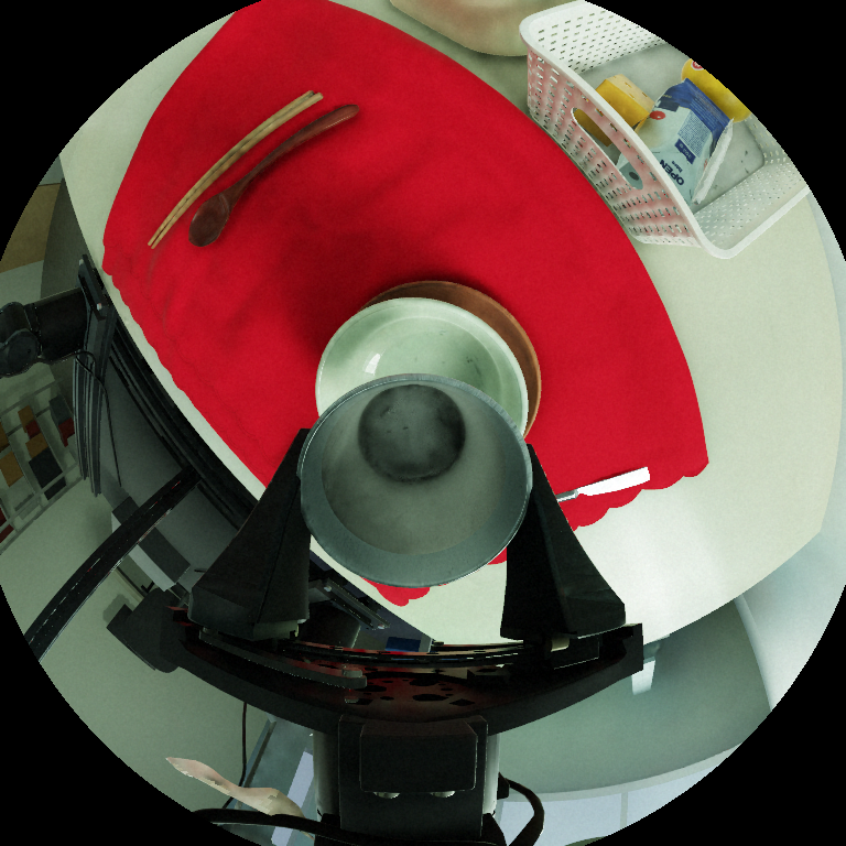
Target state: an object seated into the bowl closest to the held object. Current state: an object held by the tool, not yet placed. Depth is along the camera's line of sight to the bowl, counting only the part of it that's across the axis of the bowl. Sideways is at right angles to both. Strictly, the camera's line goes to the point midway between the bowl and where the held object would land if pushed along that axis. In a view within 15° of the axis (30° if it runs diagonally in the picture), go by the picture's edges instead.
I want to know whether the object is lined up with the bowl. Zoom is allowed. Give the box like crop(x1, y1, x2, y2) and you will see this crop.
crop(270, 230, 660, 620)
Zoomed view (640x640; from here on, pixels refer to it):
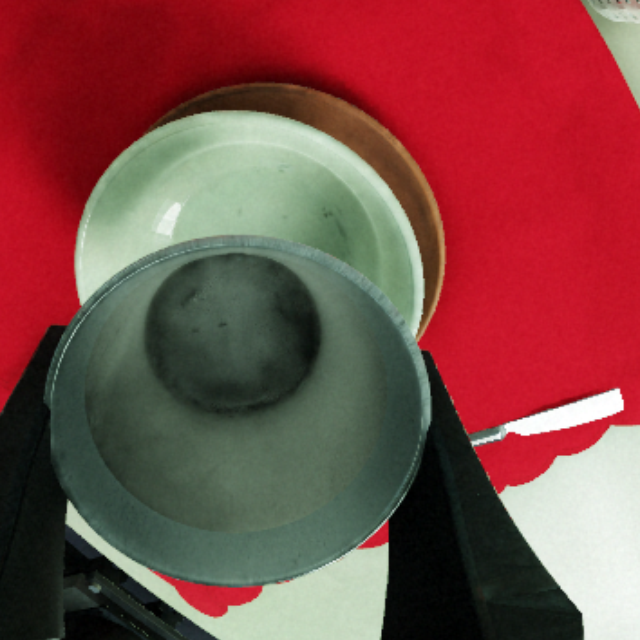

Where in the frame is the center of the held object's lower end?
(232, 334)

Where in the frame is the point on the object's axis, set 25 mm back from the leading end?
(234, 356)

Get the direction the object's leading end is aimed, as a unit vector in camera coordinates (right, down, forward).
[-0.05, -0.22, 0.97]

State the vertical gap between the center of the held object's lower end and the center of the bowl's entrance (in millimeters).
11

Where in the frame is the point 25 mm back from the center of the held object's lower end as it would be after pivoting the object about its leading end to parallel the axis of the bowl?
(213, 374)

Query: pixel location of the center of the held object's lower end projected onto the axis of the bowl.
(230, 312)

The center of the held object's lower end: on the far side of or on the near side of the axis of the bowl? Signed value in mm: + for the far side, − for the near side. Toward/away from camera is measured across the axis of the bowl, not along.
7

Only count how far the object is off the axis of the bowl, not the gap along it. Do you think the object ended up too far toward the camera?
No

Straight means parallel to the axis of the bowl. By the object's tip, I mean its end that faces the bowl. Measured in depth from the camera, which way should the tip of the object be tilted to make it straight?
Toward the camera

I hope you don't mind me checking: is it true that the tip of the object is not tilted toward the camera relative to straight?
Yes

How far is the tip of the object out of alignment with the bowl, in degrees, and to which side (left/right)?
6.7 degrees, left

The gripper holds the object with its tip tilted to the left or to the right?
The tip is tilted to the left.

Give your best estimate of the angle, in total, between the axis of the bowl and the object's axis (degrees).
19.7
